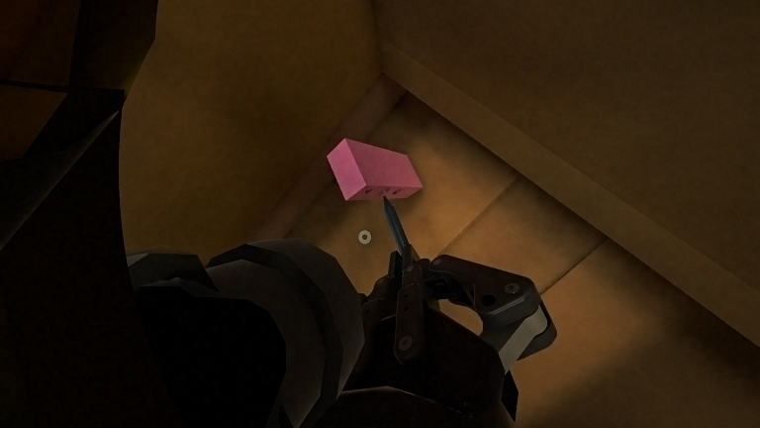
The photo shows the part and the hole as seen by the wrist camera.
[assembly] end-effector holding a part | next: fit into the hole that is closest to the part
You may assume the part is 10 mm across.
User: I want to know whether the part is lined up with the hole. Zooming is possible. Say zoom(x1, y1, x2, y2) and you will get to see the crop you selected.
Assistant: zoom(340, 140, 440, 240)
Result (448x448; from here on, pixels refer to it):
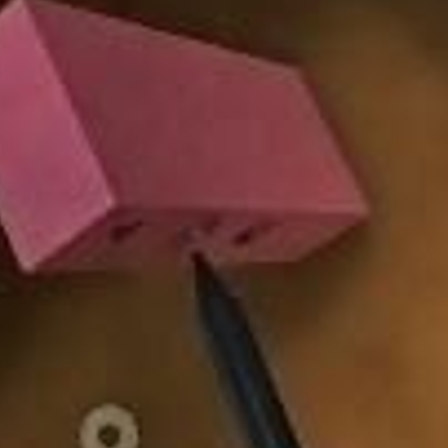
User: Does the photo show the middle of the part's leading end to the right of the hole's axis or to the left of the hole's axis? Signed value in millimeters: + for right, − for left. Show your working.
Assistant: Leading end at (195, 252), hole at (194, 232)
Gap along the axis ≈ 5.3 mm
Pushed straight in, it lands at (185, 231)
Its miss has a component of 7.8 px left
Scale that way ≈ 4.64 px/mm
Offset = 7.8 / 4.64 = 1.7 mm
Final answer: -1.7
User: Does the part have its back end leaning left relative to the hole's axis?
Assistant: Yes
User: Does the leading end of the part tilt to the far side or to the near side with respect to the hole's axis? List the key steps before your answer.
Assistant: If it were straight, the part would be seen about 75° from end-on
It's seen about 62° from end-on
Its back end leans 75 - 62 = 13° to the near side, so its leading end points to the far side
Final answer: Far side
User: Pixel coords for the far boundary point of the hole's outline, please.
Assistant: (198, 240)
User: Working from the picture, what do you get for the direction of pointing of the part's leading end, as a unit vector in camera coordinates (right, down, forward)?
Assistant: [-0.32, -0.85, 0.41]
